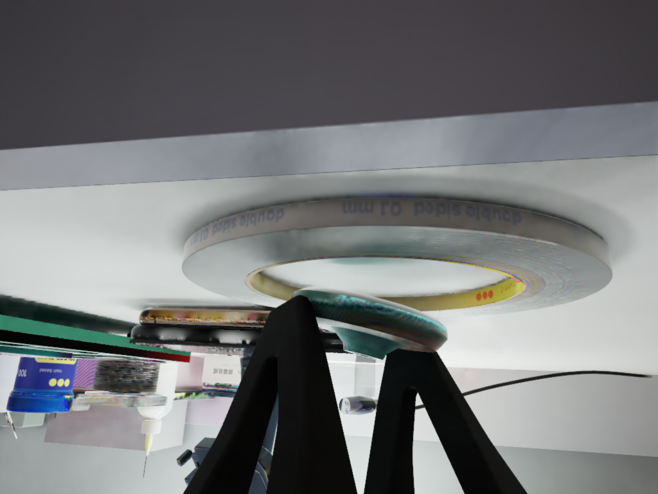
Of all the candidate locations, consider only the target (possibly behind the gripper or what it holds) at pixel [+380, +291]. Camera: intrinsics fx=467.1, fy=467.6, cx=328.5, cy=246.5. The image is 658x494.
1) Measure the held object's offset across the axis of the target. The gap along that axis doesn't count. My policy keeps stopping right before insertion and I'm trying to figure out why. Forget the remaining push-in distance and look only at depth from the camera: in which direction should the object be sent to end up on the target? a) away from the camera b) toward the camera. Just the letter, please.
a
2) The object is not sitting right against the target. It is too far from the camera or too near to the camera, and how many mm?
Too near to the camera, by 11.7 mm.
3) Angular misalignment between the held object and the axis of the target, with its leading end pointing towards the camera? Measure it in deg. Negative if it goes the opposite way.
+1
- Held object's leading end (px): [370, 305]
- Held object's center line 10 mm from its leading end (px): [362, 340]
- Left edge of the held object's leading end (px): [300, 288]
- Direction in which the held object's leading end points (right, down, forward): [0.25, -0.94, 0.23]
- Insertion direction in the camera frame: [0.05, -0.96, 0.28]
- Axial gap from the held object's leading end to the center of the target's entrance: 6.3 mm
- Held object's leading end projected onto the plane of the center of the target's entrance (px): [371, 283]
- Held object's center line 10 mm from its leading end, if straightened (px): [370, 341]
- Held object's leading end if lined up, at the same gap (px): [380, 311]
